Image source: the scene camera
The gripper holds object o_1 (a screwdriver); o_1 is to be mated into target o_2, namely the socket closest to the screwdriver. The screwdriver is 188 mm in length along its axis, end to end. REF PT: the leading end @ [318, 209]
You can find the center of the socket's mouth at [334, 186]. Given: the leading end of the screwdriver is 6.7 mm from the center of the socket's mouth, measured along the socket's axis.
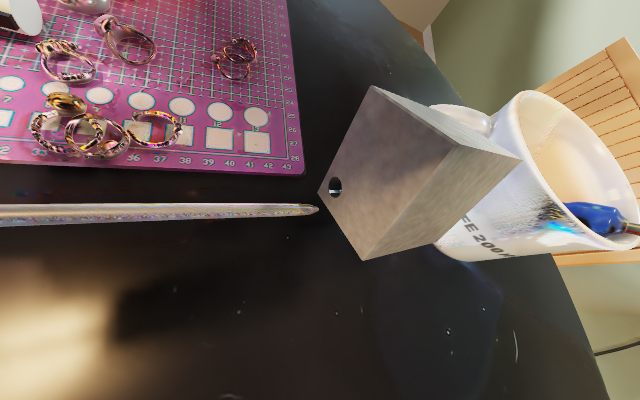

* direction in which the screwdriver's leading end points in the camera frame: [0.90, 0.02, 0.44]
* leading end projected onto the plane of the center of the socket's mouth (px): [333, 208]
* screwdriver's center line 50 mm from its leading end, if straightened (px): [134, 220]

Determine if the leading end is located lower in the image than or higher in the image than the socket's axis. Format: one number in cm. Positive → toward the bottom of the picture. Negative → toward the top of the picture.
0.79

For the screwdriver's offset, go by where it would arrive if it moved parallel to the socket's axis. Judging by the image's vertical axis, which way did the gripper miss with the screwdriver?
Down

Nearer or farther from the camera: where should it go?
nearer

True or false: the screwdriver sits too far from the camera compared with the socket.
True

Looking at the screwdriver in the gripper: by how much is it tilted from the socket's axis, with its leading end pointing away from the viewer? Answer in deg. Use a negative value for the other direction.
-9.4

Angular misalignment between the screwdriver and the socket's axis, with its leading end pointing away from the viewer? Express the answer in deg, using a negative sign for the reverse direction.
-9.4
